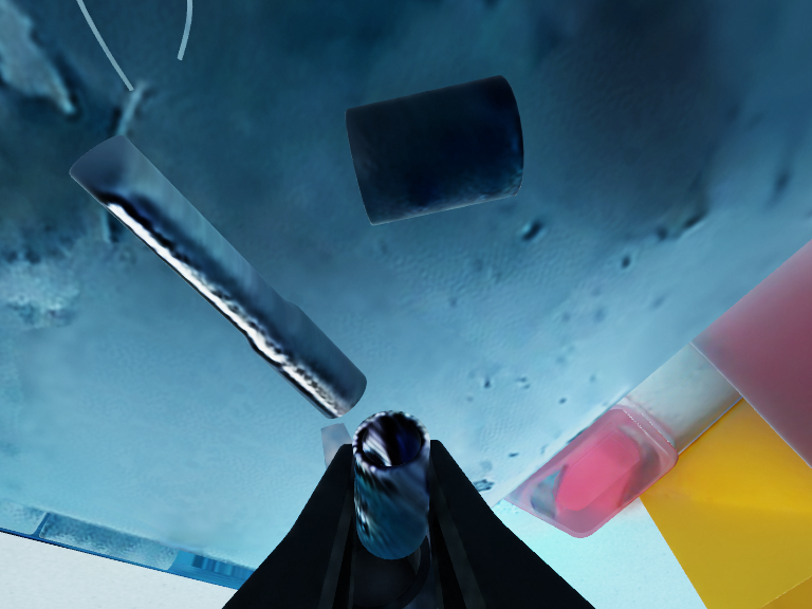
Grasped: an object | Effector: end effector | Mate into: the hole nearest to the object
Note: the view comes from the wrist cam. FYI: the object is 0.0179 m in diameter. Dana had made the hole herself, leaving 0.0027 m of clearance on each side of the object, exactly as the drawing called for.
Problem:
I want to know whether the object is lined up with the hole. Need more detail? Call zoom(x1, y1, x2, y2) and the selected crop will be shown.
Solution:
zoom(260, 359, 510, 609)
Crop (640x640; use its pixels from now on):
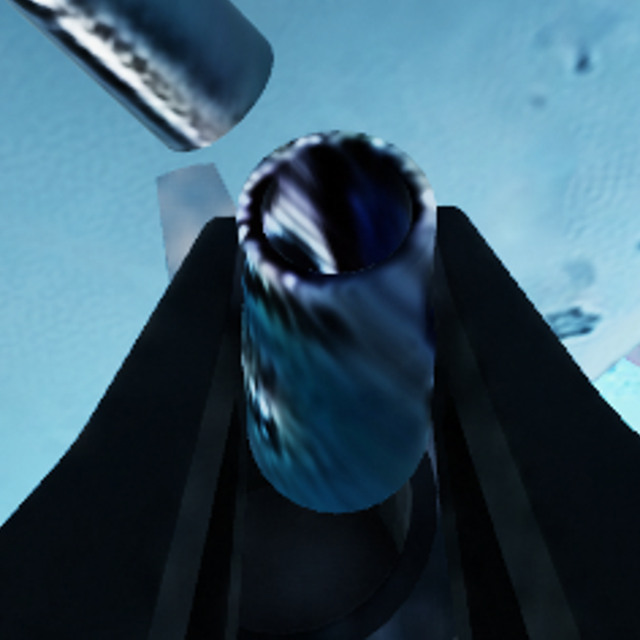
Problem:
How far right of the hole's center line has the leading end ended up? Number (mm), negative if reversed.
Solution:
+5.1
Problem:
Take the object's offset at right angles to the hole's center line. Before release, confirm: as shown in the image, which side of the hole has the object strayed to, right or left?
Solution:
Right
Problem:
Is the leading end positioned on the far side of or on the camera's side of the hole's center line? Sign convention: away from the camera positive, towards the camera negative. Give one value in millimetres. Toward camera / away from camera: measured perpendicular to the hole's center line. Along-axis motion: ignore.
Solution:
+5.7
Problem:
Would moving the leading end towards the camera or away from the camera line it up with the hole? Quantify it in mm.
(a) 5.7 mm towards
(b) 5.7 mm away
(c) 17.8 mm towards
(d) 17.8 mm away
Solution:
a
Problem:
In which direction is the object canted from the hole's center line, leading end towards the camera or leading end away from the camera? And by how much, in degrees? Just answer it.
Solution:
4° away
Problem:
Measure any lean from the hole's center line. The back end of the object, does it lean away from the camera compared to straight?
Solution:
No
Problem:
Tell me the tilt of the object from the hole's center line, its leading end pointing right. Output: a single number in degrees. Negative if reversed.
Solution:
0
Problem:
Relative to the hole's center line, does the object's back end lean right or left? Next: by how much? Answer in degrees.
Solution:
0°
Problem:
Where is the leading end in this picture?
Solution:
(339, 418)
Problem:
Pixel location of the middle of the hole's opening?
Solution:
(288, 497)
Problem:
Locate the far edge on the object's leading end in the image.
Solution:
(334, 334)
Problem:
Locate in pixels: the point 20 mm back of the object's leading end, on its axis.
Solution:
(337, 296)
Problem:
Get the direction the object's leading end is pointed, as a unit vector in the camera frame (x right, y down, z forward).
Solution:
[-0.01, 0.83, 0.56]
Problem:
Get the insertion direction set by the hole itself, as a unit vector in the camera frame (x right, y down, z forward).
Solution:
[-0.01, 0.87, 0.50]
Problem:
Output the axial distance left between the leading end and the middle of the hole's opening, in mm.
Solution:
3.0
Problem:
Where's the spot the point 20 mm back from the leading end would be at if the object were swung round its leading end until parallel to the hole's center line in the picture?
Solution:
(337, 281)
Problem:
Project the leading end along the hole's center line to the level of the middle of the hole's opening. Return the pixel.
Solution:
(339, 436)
